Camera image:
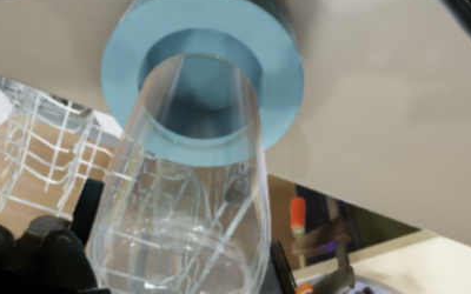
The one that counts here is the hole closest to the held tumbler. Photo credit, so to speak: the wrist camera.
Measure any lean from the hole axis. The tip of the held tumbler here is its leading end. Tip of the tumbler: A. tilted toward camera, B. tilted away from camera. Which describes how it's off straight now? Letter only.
A

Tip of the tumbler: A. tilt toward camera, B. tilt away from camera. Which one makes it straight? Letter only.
B

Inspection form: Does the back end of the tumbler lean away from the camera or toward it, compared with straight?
The back end leans 3° away from the camera.

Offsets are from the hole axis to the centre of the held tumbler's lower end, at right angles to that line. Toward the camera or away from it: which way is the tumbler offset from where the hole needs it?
Away

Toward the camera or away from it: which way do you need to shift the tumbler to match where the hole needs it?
Toward

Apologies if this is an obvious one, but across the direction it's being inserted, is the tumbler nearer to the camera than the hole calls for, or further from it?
further
